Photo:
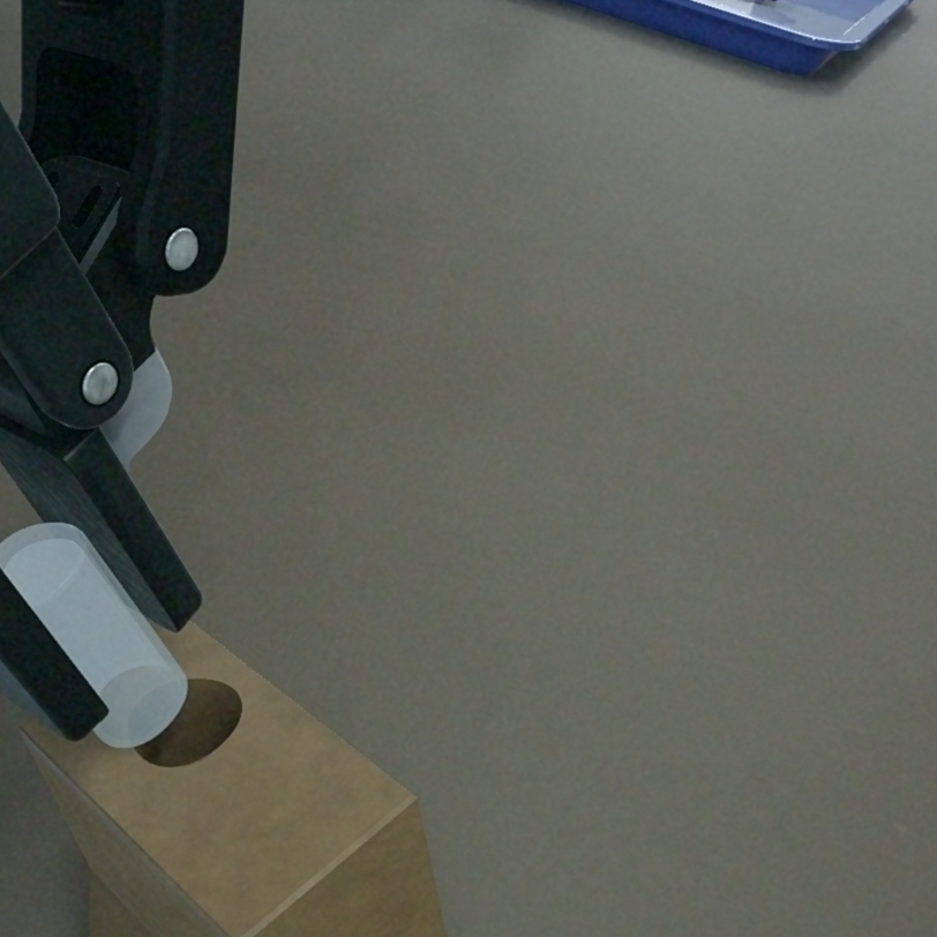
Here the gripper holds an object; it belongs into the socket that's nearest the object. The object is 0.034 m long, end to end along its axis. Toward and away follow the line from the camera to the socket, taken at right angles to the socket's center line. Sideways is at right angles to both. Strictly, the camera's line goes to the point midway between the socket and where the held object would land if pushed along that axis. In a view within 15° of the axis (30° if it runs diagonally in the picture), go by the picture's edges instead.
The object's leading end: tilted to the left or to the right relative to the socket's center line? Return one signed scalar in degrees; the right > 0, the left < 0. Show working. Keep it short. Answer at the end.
Leading end at (137, 701)
30 mm back along its center line: (47, 581)
If it were straight, that would be at (77, 554)
The difference has a component of 37.0 px to the left
At about 7.67 px/mm, that's 37.0 / 7.67 = 4.8 mm
Its tail end leans asin(4.8 / 30) = 9° that way, so its leading end points to the right
=> 9
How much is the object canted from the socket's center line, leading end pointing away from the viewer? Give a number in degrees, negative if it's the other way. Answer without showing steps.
5
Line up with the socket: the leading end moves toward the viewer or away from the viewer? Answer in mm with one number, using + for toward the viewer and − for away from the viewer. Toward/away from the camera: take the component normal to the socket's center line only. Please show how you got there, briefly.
Leading end at (137, 701), socket at (184, 720)
Gap along the axis ≈ 3.6 mm
Pushed straight in, it lands at (144, 717)
Its miss has a component of 17.8 px away from the viewer
Scale that way ≈ 4.66 px/mm
Offset = 17.8 / 4.66 = 3.8 mm
=> 3.8
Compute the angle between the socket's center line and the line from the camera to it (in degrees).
44°
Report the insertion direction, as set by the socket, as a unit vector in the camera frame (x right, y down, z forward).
[0.13, 0.73, 0.67]
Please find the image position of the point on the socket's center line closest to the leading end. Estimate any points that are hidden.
(178, 704)
